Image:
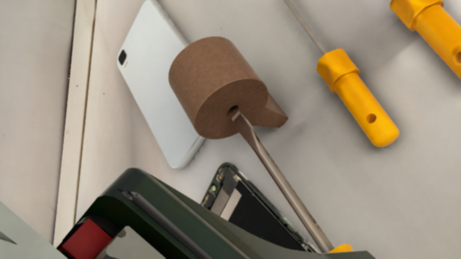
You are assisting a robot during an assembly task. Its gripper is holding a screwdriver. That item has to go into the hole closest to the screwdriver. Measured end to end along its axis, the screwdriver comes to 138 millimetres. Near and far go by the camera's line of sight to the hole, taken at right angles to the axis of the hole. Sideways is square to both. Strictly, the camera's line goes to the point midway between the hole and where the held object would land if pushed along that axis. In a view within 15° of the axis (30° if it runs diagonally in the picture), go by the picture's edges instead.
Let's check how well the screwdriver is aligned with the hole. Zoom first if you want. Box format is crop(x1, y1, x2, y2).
crop(200, 70, 300, 170)
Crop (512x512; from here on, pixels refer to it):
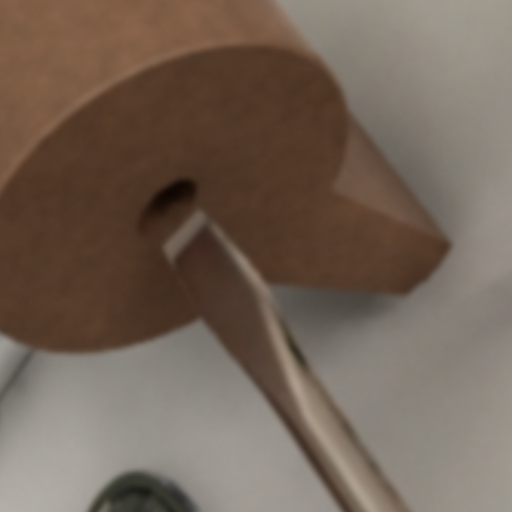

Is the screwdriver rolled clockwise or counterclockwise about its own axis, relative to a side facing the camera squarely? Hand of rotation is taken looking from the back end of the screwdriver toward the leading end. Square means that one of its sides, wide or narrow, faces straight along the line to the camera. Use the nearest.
Counterclockwise

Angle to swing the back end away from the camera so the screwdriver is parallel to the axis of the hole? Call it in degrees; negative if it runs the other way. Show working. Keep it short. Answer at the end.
Leading end at x=183, y=228
30 mm back along its center line: x=336, y=453
If it were straight, that would be at x=330, y=447
The difference has a component of 8.5 px farther from the camera
At about 4.94 px/mm, that's 8.5 / 4.94 = 1.7 mm
Its back end leans asin(1.7 / 30) = 3° that way, so its leading end points closer to the camera
Final answer: -3

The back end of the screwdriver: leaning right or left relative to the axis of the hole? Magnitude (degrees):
0°

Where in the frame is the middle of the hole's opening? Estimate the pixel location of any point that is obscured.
x=166, y=208

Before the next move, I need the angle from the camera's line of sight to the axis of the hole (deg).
54°

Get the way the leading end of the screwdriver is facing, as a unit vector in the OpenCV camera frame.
[-0.47, -0.72, 0.50]

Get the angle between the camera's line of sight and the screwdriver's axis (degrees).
58°

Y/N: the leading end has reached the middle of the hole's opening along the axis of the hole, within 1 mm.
No

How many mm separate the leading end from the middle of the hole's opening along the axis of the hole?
3.7 mm

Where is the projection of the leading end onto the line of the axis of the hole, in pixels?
x=183, y=232

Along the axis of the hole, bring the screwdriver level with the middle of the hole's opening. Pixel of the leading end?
x=166, y=204

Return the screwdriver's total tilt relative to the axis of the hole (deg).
3°
